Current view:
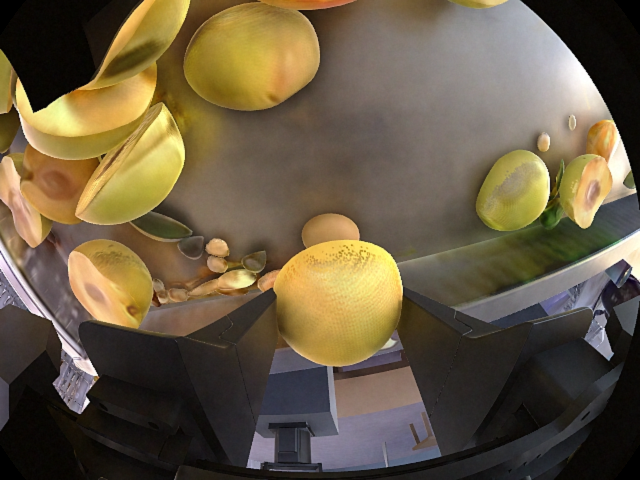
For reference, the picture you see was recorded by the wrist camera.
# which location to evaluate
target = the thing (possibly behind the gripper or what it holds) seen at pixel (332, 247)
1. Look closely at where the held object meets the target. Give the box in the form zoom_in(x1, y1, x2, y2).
zoom_in(270, 200, 450, 380)
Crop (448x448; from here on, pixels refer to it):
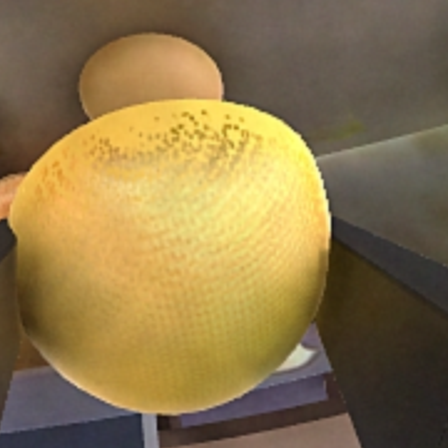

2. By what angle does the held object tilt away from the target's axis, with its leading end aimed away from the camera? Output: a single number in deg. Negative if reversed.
-3

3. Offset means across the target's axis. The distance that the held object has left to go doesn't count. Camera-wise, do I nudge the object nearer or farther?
nearer

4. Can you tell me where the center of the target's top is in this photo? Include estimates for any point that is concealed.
(156, 118)

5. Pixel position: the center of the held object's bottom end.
(174, 240)

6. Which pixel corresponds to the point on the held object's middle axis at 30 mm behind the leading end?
(186, 390)

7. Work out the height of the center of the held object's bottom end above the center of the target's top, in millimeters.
34.6 mm

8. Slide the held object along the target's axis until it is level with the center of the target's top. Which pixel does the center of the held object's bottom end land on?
(157, 127)

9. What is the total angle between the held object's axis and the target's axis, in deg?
4°
